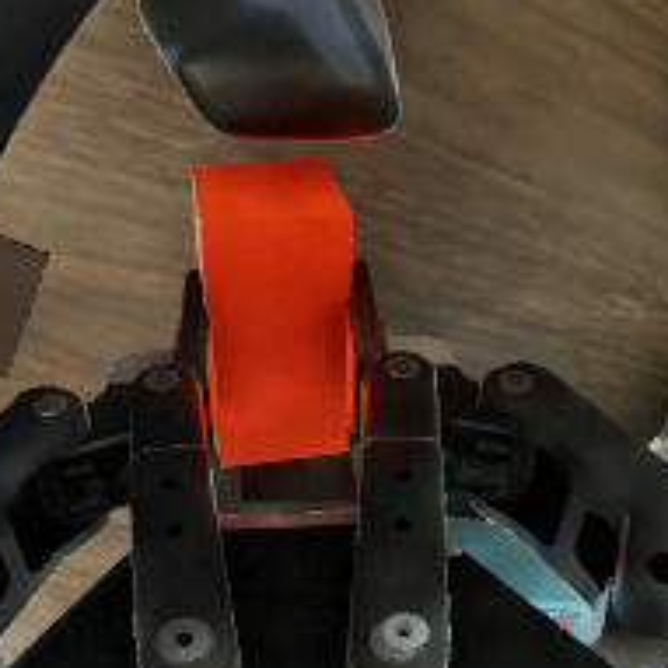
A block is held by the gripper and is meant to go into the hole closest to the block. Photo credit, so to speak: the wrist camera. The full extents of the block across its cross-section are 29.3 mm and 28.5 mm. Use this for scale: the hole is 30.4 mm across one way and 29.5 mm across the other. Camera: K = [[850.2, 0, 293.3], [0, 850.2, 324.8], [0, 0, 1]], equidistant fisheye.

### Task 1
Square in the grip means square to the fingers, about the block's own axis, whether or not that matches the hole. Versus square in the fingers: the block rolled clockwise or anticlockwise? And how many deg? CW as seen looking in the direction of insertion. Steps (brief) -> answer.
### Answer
Across its leading end, its midline runs from (215, 427) to (334, 413)
Square in the fingers, that would run from (214, 422) to (335, 417)
So it's rolled about 7° anticlockwise
Answer: 7 degrees anticlockwise
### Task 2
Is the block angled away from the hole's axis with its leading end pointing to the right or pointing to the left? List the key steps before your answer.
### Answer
Leading end at (275, 420)
50 mm back along its center line: (268, 229)
If it were straight, that would be at (281, 229)
The difference has a component of 13.6 px to the left
At about 4.94 px/mm, that's 13.6 / 4.94 = 2.8 mm
Its tail end leans asin(2.8 / 50) = 3° that way, so its leading end points to the right
Answer: Right
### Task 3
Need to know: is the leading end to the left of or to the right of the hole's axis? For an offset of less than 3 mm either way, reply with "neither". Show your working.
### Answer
Leading end at (275, 420), hole at (300, 457)
Gap along the axis ≈ 10.7 mm
Pushed straight in, it lands at (274, 454)
Its miss has a component of 26.3 px to the left
Scale that way ≈ 4.13 px/mm
Offset = 26.3 / 4.13 = 6.4 mm
Answer: Left
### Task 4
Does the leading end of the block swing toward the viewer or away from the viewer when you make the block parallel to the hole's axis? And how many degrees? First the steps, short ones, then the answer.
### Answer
Leading end at (275, 420)
50 mm back along its center line: (268, 229)
If it were straight, that would be at (281, 229)
The difference has a component of 0.6 px away from the viewer
At about 2.25 px/mm, that's 0.6 / 2.25 = 0.3 mm
Its tail end leans asin(0.3 / 50) = 0° that way
Answer: 0 degrees
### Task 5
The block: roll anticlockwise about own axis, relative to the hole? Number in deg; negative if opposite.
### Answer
7
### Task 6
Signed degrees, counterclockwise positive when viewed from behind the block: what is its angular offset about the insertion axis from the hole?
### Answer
+7
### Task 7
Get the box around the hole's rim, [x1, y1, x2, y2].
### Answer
[239, 417, 367, 502]
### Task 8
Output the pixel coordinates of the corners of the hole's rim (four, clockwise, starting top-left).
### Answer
(239, 417), (354, 417), (367, 501), (239, 502)
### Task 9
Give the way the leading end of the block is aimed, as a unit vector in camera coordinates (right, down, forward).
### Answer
[0.02, 0.84, 0.55]
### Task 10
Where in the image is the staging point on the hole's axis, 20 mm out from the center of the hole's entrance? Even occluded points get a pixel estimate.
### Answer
(304, 392)
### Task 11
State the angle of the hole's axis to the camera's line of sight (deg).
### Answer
48
